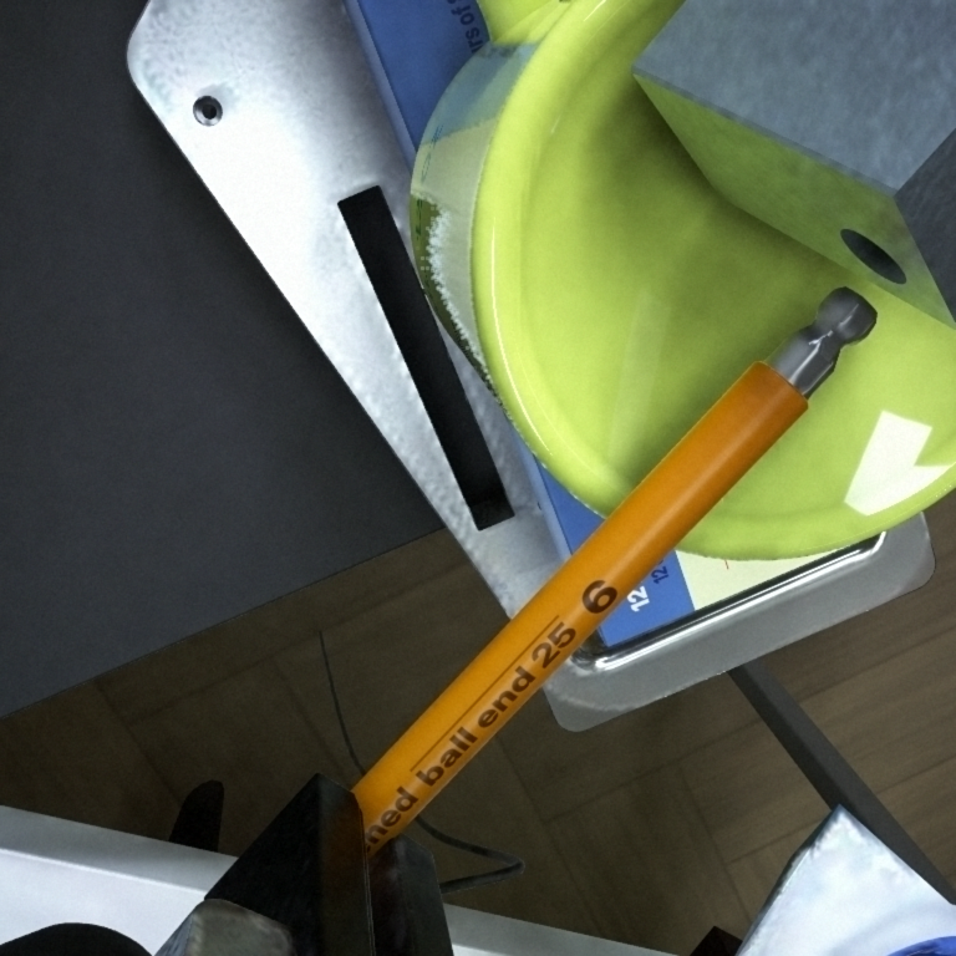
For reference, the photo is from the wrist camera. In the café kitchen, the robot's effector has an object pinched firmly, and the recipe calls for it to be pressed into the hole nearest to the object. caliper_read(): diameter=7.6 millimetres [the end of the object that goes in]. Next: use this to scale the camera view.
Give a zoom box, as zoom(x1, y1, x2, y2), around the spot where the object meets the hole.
zoom(656, 180, 956, 480)
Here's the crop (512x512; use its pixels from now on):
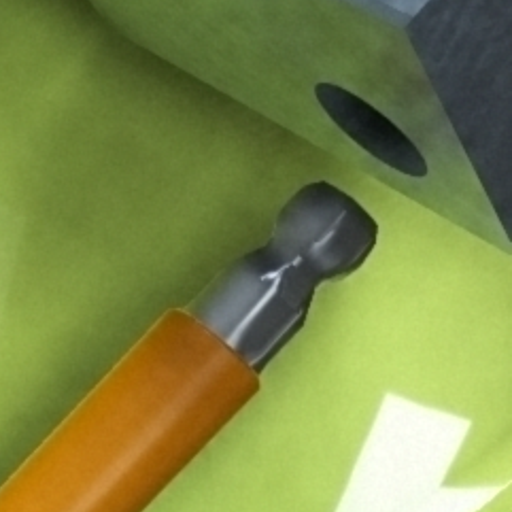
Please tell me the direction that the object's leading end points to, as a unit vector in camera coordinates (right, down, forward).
[0.67, -0.73, -0.15]
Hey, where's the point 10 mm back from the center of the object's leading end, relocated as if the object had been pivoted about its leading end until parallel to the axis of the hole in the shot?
(237, 327)
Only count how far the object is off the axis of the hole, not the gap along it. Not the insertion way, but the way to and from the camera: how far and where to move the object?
6.9 mm closer to the camera
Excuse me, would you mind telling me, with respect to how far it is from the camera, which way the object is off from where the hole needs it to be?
Too far from the camera
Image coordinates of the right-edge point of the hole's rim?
(426, 175)
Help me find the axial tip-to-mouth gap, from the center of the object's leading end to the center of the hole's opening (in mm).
2.4
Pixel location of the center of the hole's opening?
(370, 130)
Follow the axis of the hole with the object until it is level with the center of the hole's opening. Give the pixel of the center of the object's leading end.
(378, 175)
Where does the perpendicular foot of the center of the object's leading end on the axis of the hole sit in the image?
(340, 162)
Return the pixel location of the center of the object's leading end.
(350, 205)
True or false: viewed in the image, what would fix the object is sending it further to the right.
False
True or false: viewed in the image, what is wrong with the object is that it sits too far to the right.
True
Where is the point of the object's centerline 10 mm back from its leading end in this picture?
(235, 325)
